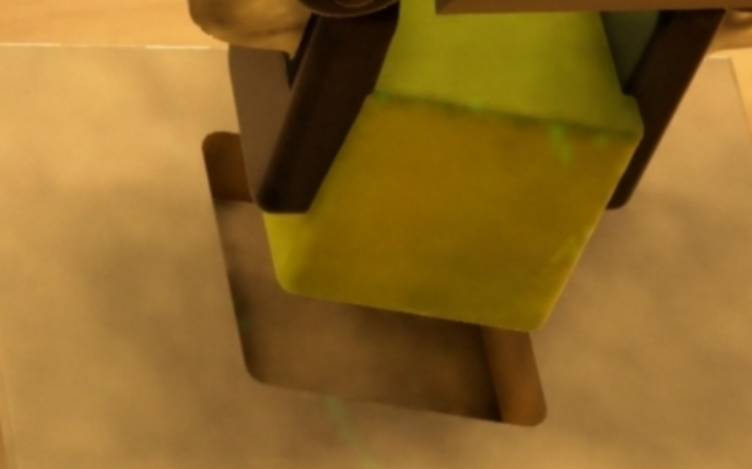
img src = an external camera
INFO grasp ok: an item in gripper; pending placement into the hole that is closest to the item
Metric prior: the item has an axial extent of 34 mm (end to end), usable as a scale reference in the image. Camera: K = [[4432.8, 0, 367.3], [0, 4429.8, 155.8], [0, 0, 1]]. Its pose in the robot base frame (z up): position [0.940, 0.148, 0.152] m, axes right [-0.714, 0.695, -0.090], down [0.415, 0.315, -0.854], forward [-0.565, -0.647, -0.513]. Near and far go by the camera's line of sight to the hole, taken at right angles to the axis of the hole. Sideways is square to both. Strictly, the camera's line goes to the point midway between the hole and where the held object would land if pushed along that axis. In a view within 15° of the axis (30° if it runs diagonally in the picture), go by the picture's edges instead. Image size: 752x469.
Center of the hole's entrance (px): [373, 277]
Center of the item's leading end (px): [387, 203]
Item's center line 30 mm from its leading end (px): [466, 25]
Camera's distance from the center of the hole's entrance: 46.3 cm
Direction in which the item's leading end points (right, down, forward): [-0.26, 0.59, 0.77]
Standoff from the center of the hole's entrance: 8.6 mm
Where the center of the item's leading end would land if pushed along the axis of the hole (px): [364, 250]
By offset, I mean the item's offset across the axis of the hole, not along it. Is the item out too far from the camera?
Yes
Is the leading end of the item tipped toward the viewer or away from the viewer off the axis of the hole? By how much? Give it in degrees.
0°
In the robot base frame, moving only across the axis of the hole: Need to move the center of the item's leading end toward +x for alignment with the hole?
Yes
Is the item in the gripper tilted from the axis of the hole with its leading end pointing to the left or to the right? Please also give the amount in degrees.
Right, 1°
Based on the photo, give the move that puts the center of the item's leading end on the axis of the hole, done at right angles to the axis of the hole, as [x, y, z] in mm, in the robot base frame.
[1.5, 2.6, -1.5]
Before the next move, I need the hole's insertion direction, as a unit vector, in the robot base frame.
[0.00, -0.50, -0.86]
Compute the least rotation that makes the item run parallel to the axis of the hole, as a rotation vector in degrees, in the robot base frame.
[-1, 0, 0]
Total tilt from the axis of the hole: 1°
